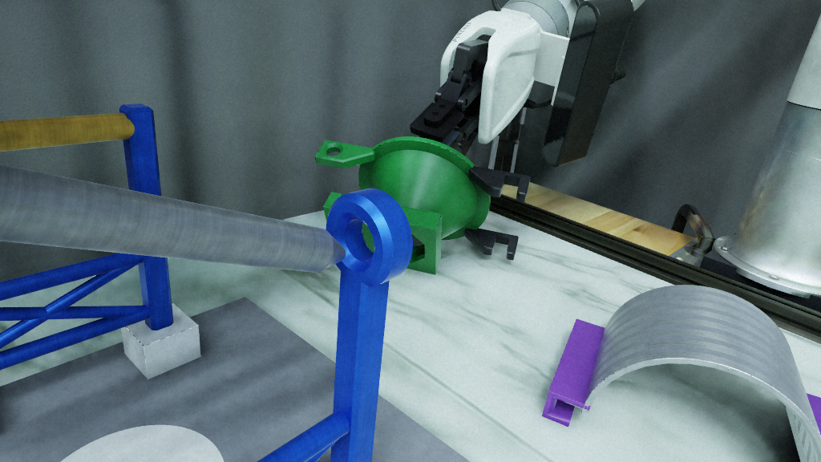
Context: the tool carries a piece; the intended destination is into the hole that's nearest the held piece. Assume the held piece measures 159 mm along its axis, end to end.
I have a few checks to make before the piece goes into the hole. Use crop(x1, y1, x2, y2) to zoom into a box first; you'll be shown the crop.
crop(240, 180, 410, 350)
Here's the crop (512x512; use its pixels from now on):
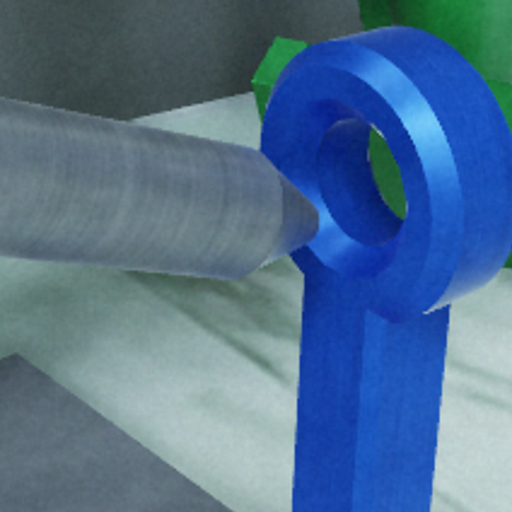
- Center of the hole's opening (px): (341, 189)
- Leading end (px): (304, 223)
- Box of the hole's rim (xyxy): [284, 105, 402, 272]
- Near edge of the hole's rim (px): (395, 170)
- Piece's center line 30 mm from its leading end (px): (43, 183)
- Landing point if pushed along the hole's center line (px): (336, 211)
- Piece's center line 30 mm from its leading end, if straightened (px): (20, 322)

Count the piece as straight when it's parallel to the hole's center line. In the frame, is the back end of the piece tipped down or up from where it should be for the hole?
up

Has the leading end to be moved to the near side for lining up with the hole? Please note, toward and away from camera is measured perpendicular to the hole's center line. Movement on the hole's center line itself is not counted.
Yes

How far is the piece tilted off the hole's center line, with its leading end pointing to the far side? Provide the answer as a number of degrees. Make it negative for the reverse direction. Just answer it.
13

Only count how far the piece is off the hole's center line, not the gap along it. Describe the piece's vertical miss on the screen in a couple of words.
Too far down
